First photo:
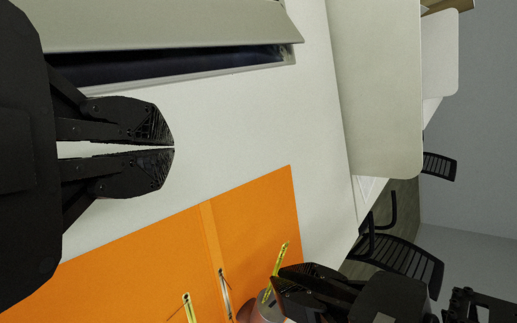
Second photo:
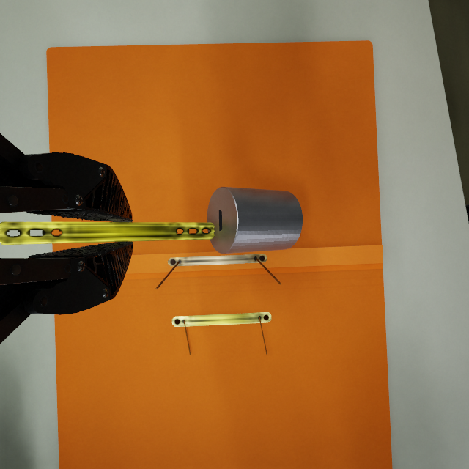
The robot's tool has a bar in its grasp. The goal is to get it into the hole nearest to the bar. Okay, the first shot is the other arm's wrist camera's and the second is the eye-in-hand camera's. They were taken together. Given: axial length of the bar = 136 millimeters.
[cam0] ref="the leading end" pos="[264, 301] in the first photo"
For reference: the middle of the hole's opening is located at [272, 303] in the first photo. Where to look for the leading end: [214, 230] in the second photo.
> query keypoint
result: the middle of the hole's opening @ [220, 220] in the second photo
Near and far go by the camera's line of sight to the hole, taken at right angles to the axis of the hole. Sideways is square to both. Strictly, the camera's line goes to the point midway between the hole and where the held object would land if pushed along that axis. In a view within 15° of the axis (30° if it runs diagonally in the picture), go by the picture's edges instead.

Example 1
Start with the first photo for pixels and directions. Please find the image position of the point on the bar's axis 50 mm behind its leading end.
[271, 282]

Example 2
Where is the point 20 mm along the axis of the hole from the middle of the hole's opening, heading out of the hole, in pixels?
[275, 296]

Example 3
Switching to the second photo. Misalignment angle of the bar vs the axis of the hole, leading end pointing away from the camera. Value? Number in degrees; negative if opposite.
-1.4

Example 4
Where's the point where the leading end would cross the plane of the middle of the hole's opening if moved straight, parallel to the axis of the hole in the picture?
[214, 230]

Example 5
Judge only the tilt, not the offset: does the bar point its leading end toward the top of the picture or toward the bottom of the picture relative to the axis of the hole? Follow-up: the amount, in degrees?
down, 0.5°

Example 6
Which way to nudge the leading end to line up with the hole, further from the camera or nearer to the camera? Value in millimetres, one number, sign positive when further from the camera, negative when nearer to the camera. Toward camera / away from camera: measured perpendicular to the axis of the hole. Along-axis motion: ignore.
-10.1

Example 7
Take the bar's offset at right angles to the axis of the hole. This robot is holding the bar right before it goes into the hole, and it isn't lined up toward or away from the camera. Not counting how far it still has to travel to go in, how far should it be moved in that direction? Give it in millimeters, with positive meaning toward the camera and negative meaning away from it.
+10.1 mm

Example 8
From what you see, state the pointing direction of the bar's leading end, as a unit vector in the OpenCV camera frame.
[0.88, -0.02, 0.48]

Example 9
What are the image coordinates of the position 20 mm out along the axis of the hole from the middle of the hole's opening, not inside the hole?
[196, 220]

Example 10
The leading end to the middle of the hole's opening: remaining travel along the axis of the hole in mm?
0.6 mm

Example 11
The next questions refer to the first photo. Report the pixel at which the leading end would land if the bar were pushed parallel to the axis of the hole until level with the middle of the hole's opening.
[264, 301]

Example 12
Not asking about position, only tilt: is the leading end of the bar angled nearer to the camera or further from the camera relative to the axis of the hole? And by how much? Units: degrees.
nearer, 1.0°
